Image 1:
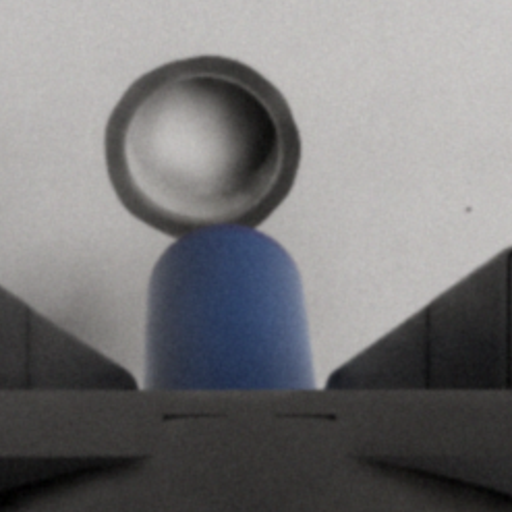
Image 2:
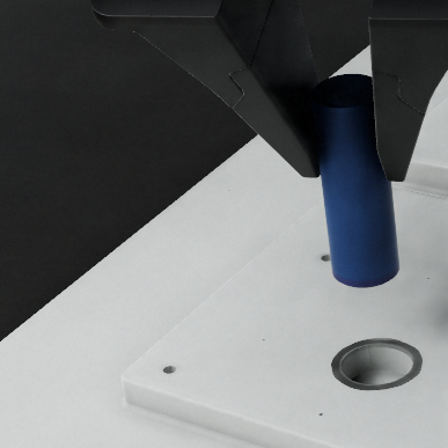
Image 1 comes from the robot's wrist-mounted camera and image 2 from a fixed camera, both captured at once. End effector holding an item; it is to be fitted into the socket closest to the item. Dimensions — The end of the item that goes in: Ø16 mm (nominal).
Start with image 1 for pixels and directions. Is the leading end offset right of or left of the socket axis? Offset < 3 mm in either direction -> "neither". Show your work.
Leading end at (225, 295), socket at (202, 149)
Gap along the axis ≈ 22.1 mm
Pushed straight in, it lands at (222, 209)
Its miss has a component of 19.9 px right
Scale that way ≈ 8.93 px/mm
Offset = 19.9 / 8.93 = 2.2 mm
So: neither
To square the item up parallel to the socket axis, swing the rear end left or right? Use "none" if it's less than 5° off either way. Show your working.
Leading end at (225, 295)
20 mm back along its center line: (227, 385)
If it were straight, that would be at (228, 389)
The difference has a component of 0.3 px left
At about 10.84 px/mm, that's 0.3 / 10.84 = 0.0 mm
Its rear end leans asin(0.0 / 20) = 0° that way
So: none
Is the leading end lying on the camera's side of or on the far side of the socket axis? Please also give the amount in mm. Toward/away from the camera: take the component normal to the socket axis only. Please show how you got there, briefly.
Image 1: leading end at (225, 295), socket at (202, 149)
Image 2: leading end at (366, 270), socket at (376, 364)
Let g be the gap along the axis, d the offset away from image 1's camera, and s the offset to the right in image 1
s ≈ 2.2 mm
In image 1 it looks 14.8 mm out along the axis: 0.36 g + 0.93 d - 0.01 s = 14.8
In image 2 it looks 22.5 mm out along the axis: 0.82 g + 0.55 d + 0.13 s = 22.5
Solving: g = 22.2 mm, d = 7.4 mm
So: 7.4 mm to the far side
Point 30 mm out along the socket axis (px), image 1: (202, 261)
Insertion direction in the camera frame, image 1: [-0.03, -0.26, 0.96]
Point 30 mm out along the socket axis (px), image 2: (366, 259)
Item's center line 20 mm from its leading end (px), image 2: (358, 199)
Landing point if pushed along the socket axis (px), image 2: (373, 346)
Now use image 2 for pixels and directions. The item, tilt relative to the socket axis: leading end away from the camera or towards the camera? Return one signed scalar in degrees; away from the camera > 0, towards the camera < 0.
1
